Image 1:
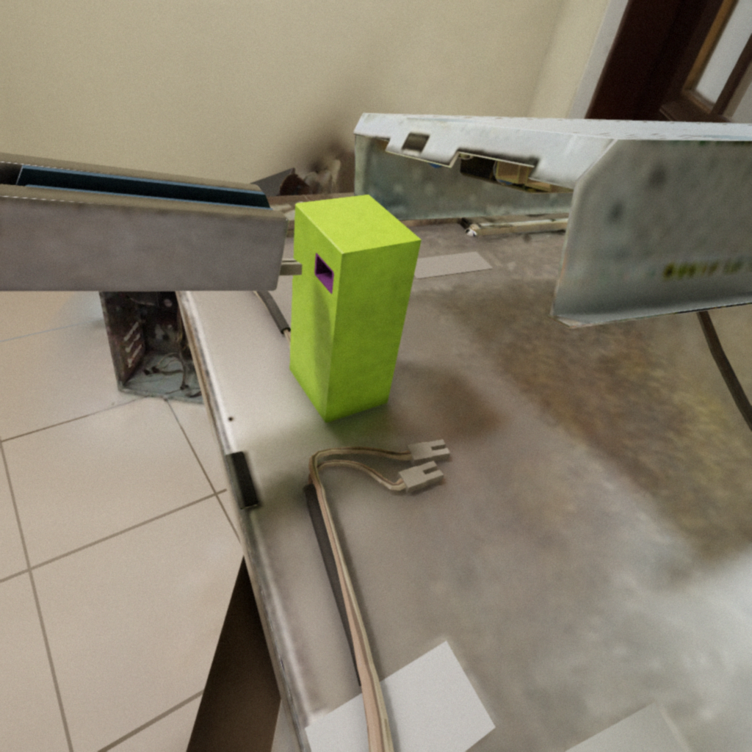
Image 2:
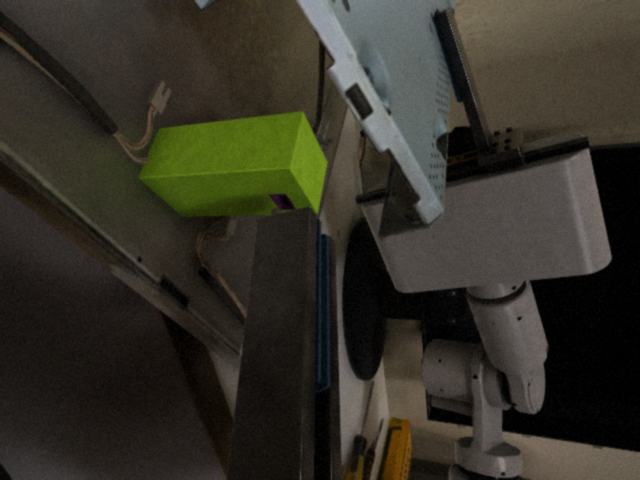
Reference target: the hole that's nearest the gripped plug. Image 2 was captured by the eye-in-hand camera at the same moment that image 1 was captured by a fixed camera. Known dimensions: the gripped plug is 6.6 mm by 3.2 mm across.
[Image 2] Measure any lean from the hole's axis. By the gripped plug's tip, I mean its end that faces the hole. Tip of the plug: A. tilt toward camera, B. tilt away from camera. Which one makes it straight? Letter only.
A
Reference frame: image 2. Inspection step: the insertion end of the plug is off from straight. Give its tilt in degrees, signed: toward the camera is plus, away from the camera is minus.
-7°
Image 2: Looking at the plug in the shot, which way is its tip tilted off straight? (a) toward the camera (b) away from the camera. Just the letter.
b
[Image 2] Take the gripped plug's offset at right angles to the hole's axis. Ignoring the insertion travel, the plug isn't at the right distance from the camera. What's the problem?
It's too close to the camera.
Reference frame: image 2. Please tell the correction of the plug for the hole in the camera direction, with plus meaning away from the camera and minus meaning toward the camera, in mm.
+3.5 mm
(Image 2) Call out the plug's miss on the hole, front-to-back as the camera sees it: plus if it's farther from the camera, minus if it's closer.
-3.5 mm
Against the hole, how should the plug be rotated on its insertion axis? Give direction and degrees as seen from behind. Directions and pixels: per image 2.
Clockwise 16°
